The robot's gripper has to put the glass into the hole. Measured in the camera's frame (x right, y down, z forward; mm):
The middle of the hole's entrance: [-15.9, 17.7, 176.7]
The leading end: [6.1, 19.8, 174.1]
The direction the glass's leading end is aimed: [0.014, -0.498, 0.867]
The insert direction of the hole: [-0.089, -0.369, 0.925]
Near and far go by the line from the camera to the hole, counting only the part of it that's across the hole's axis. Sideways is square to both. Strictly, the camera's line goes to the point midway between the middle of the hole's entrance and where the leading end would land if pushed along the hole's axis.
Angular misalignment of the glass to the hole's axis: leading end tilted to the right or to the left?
right

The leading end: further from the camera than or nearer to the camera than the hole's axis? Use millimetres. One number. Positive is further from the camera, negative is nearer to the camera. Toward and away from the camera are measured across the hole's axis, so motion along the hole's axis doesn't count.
+3

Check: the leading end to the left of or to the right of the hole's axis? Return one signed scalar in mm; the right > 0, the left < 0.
+21

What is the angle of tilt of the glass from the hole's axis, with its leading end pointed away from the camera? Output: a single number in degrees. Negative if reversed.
-7.5
